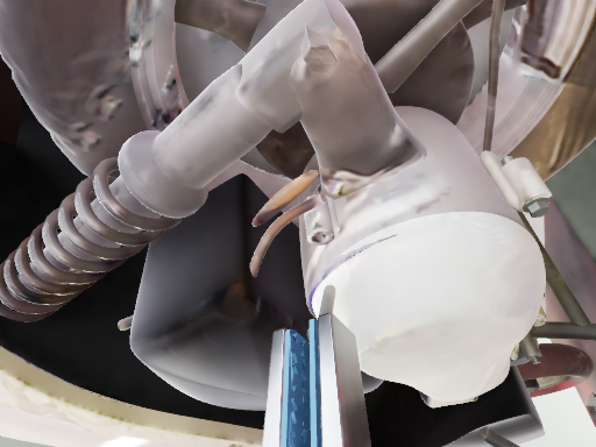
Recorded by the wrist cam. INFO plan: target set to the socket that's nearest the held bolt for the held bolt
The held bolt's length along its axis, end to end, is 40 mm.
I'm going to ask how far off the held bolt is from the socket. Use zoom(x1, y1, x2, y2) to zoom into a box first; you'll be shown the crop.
zoom(250, 200, 410, 360)
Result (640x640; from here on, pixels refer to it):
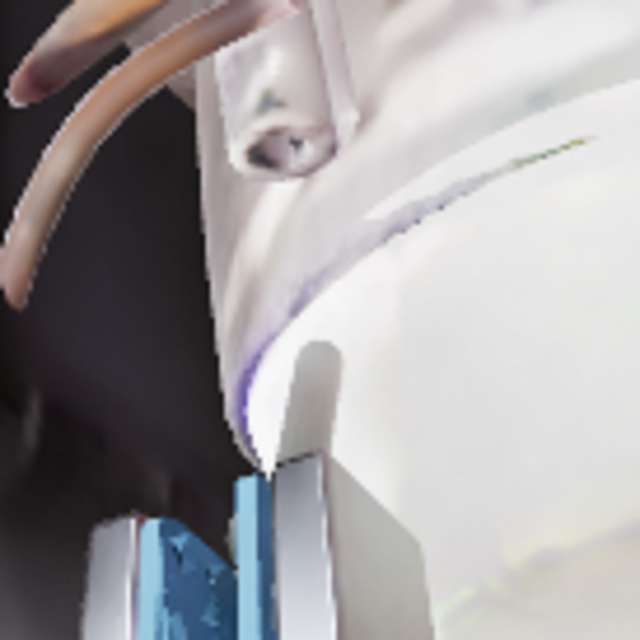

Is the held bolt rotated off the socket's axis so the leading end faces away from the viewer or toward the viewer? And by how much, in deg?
Away, 33 degrees

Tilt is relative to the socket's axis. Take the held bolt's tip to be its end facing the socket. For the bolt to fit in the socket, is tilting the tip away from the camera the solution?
No

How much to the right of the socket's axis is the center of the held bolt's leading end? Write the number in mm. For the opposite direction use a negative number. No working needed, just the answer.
0.5

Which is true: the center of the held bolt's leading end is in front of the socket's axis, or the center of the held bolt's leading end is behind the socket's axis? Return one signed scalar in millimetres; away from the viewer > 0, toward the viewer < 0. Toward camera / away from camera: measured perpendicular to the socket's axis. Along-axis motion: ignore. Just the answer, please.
0.7

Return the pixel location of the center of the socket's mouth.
(284, 153)

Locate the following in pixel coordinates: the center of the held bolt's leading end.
(320, 357)

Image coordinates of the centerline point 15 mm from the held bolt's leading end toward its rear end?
(307, 429)

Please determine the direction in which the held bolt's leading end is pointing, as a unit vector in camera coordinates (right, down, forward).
[0.18, -0.37, 0.91]

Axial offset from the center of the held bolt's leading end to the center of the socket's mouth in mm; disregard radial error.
30.1 mm

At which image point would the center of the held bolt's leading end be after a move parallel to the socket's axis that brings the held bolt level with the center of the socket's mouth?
(289, 155)

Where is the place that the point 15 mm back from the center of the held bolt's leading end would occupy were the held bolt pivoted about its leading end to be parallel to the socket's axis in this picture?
(339, 475)
